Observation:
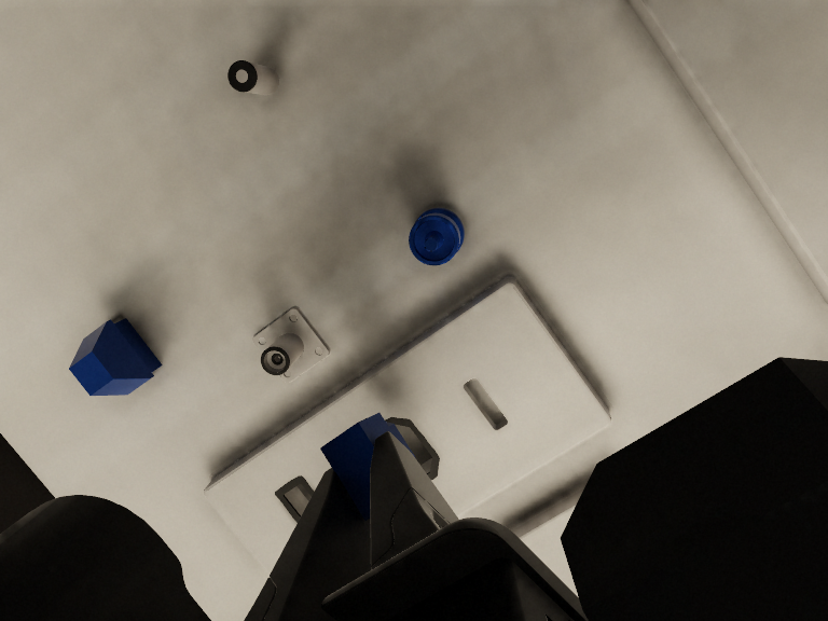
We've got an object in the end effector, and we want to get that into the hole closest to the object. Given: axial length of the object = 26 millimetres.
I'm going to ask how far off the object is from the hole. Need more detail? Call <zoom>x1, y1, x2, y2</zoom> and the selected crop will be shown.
<zoom>280, 340, 490, 550</zoom>
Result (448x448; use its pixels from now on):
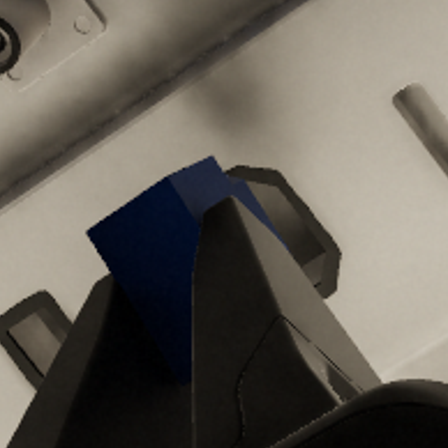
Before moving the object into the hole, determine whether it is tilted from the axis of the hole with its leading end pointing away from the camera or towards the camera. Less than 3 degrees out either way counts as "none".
away
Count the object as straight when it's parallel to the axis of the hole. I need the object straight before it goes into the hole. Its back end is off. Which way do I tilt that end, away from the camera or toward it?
Away from the camera.
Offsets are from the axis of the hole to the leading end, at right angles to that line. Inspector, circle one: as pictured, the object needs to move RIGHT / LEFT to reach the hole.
Right
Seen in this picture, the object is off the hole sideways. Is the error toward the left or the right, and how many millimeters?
Toward the left, 3 mm
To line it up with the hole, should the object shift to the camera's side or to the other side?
the other side
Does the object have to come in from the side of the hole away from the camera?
No
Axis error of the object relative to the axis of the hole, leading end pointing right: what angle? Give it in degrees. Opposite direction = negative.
13
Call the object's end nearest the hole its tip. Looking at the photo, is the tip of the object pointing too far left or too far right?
It's pointing too far right.
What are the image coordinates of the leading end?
(245, 236)
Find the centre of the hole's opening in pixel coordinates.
(272, 236)
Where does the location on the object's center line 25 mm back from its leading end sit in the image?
(176, 280)
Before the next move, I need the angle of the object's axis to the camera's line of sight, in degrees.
22 degrees
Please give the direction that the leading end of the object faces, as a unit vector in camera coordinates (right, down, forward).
[0.29, -0.02, 0.96]
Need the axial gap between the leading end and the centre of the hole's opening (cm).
1.2 cm
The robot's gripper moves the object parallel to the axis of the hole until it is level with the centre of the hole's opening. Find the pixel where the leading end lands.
(258, 199)
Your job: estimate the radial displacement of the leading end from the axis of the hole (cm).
0.6 cm
